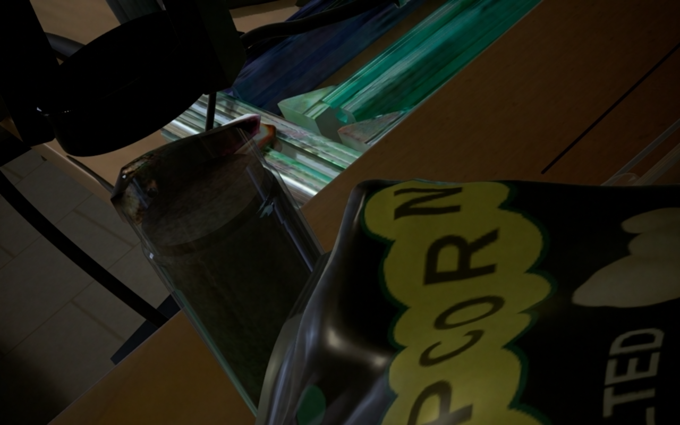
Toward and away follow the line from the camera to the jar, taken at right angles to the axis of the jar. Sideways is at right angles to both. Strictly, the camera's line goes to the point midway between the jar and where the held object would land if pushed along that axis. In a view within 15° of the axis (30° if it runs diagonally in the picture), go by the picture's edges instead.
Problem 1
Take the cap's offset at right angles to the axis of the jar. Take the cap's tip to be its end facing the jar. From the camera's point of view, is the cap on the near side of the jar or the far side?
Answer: The near side.
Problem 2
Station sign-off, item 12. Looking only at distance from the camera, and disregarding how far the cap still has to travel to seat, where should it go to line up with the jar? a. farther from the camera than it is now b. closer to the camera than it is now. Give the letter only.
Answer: a
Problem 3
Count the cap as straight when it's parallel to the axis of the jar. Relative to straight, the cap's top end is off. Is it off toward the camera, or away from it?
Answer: away
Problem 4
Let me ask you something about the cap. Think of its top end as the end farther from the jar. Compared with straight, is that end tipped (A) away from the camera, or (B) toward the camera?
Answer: A
